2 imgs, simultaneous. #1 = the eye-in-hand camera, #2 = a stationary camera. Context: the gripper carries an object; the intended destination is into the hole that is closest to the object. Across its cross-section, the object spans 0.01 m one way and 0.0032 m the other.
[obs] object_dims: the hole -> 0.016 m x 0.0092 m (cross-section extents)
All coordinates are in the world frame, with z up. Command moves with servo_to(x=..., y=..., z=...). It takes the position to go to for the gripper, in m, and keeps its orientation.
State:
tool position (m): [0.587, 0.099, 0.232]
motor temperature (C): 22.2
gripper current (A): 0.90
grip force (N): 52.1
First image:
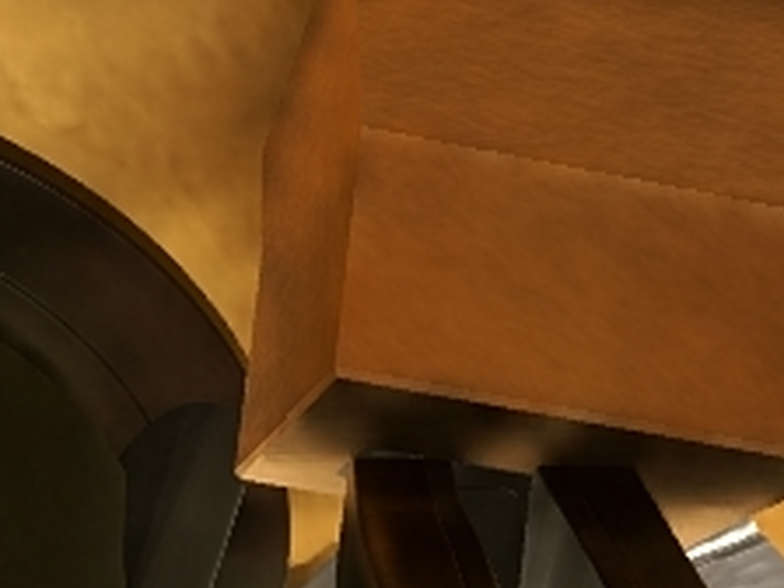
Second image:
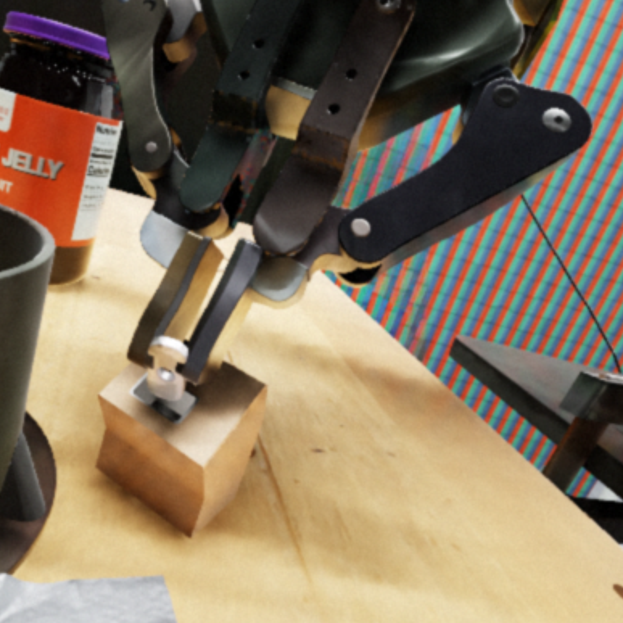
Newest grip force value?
52.1 N
